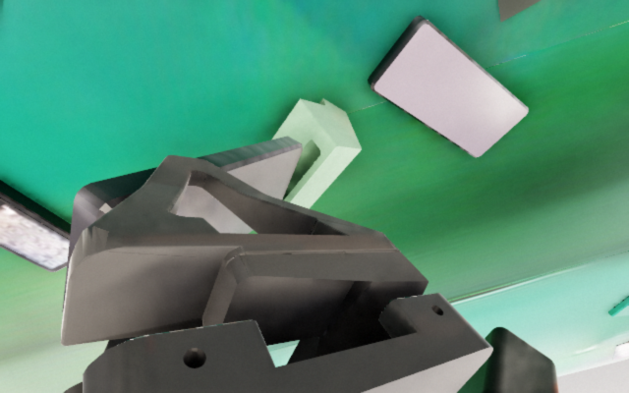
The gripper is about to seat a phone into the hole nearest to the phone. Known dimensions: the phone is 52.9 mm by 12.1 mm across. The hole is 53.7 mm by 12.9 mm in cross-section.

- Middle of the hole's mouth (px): (292, 175)
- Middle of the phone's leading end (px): (282, 177)
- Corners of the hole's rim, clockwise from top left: (311, 138), (322, 152), (275, 209), (266, 195)
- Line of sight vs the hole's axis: 42°
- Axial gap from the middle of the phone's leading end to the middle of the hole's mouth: 12.7 mm
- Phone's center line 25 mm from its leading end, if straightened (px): (251, 177)
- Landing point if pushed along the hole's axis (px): (296, 177)
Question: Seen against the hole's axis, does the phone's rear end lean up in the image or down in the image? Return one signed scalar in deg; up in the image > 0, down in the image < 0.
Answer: -13
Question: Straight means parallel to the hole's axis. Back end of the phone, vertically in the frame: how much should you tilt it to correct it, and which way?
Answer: 13°, up
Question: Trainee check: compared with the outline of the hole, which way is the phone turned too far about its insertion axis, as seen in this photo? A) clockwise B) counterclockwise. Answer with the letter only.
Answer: B
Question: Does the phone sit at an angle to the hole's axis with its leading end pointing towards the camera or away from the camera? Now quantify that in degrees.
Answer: 14° away
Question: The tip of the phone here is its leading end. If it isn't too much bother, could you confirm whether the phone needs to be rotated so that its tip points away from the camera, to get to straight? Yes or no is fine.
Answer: No
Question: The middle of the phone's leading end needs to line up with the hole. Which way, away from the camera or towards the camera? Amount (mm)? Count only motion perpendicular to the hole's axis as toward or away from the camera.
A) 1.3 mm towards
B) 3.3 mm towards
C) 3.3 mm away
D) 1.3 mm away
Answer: C
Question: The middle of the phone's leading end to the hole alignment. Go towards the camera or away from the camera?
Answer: Away
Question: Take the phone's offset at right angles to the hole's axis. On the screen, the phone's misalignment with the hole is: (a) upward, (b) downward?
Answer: (b) downward
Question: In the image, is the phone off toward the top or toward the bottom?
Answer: Bottom
